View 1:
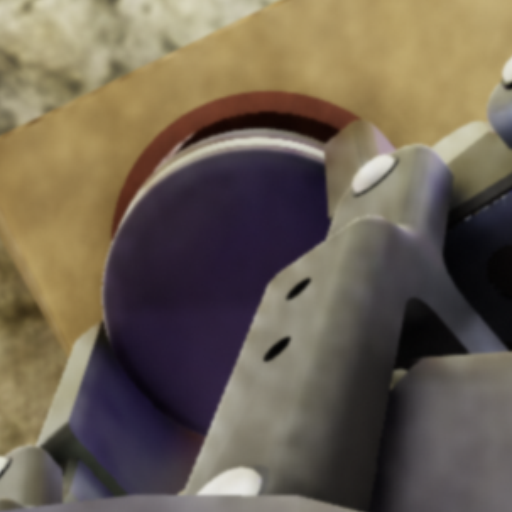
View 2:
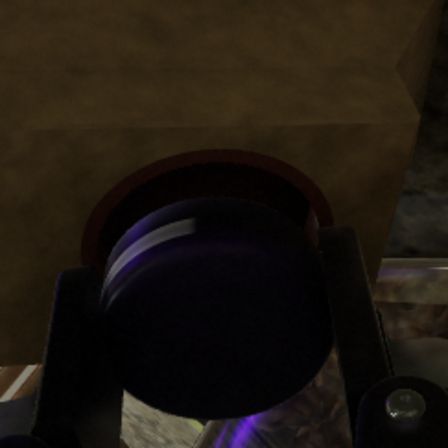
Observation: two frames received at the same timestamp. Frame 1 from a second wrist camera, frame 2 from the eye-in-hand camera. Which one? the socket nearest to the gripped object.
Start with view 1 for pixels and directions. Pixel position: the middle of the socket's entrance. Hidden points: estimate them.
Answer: (270, 256)
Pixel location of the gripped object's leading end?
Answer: (259, 270)
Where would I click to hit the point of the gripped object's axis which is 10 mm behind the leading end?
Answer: (257, 294)
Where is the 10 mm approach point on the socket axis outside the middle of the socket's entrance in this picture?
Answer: (259, 273)
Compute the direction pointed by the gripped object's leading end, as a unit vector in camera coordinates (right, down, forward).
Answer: [0.06, -0.26, 0.96]
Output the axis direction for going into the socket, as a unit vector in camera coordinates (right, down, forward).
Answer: [0.20, -0.18, 0.96]
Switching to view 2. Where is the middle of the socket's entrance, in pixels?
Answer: (209, 249)
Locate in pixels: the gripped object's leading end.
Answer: (214, 286)
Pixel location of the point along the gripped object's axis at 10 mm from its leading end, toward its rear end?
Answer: (216, 324)
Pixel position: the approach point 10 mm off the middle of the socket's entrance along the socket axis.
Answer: (215, 288)
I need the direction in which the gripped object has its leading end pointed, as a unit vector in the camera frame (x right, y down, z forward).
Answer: [-0.03, -0.56, 0.83]
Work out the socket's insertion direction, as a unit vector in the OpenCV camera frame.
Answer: [-0.12, -0.66, 0.74]
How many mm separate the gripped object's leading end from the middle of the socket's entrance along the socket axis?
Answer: 9 mm
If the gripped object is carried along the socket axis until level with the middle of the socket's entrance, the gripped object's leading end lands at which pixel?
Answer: (208, 250)
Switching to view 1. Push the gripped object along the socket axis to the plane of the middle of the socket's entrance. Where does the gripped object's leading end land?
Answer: (270, 254)
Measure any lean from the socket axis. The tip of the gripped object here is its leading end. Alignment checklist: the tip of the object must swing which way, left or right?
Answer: right
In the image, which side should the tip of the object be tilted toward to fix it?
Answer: Right
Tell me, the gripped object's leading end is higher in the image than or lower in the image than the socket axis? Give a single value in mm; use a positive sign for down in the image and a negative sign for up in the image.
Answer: 0
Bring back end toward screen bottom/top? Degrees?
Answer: Toward screen top, 4°
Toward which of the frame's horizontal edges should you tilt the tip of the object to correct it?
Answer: Toward the bottom edge
